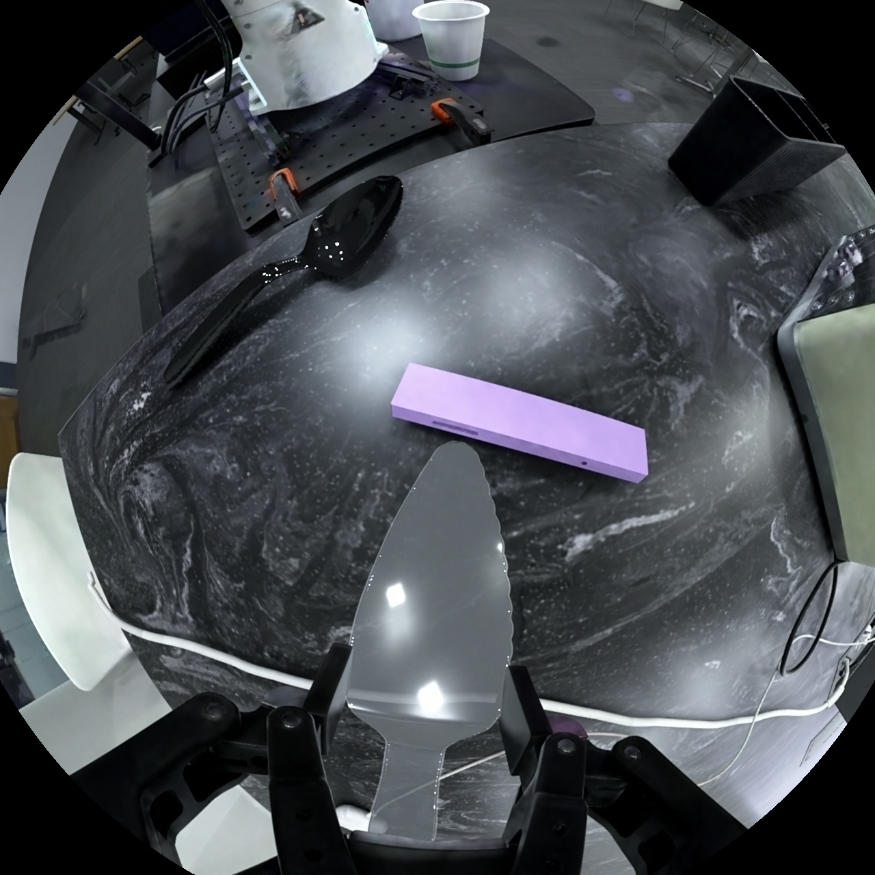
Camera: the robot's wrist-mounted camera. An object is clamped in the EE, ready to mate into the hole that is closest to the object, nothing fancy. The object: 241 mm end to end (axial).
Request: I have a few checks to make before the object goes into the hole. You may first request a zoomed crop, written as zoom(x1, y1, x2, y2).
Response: zoom(330, 360, 540, 570)
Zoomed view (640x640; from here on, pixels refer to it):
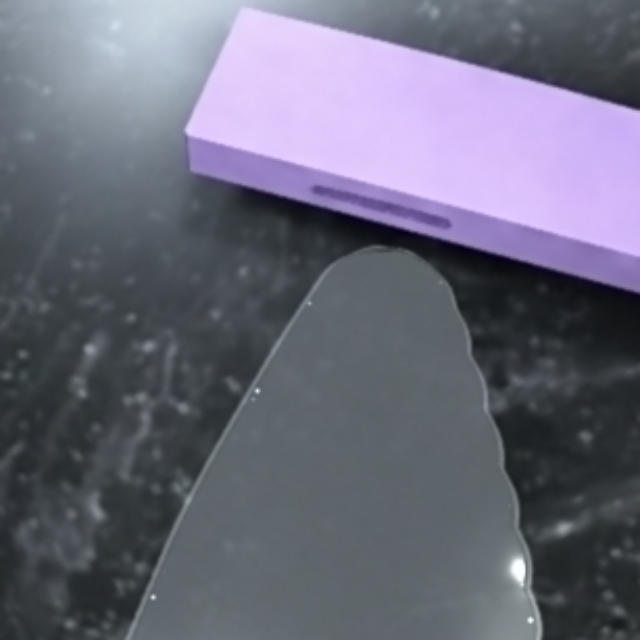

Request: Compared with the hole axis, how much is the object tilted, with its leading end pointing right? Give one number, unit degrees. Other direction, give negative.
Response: -7.6

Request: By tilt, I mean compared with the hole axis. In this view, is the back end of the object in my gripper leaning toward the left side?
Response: No

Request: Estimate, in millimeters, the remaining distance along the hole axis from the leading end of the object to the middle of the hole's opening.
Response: 8.9 mm

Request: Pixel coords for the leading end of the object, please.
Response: [392, 246]

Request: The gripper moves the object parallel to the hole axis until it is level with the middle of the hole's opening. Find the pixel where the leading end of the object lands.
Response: [405, 200]

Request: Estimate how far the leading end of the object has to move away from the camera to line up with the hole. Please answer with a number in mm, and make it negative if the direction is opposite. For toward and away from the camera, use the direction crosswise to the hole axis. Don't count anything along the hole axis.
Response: 3.5

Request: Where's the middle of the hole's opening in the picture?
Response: [380, 206]

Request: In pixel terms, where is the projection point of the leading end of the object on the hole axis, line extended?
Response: [366, 251]

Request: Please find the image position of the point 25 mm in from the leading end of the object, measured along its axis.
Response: [374, 392]
